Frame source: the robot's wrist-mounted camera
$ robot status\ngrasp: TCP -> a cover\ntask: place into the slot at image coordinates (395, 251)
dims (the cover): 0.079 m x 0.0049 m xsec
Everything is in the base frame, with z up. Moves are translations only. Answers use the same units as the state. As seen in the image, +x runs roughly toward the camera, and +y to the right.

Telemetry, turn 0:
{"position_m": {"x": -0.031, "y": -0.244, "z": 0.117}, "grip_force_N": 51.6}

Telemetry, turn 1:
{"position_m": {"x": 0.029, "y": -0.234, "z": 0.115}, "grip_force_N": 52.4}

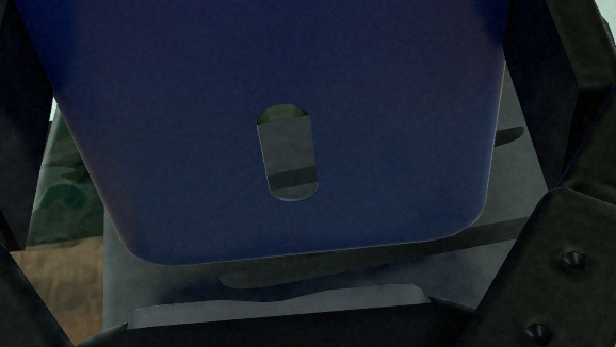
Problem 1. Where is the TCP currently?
{"x": 0.029, "y": -0.234, "z": 0.115}
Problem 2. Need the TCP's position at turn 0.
{"x": -0.031, "y": -0.244, "z": 0.117}
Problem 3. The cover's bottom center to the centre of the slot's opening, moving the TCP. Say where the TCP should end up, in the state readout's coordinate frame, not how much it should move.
{"x": 0.032, "y": -0.214, "z": 0.111}
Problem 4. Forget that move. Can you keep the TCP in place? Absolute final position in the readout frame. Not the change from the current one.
{"x": 0.029, "y": -0.234, "z": 0.115}
